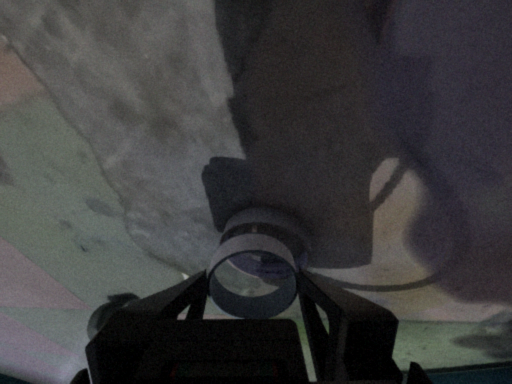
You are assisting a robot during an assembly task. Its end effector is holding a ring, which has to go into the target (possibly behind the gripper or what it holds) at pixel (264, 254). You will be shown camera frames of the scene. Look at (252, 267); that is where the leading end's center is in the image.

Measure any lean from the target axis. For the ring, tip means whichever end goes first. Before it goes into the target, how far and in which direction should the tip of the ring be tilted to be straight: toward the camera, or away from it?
18° toward the camera
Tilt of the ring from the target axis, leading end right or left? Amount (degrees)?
9° left
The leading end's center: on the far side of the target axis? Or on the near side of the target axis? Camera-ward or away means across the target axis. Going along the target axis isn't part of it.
Near side
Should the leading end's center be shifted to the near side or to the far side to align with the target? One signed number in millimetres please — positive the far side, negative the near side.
5.2
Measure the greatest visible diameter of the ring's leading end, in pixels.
83
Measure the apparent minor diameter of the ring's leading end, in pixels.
66
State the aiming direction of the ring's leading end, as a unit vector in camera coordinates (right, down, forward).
[-0.03, -0.39, 0.92]
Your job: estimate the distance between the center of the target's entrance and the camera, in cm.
19.4 cm
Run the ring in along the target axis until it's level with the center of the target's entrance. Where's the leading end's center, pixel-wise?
(256, 249)
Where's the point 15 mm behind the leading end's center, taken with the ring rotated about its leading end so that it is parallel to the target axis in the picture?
(248, 286)
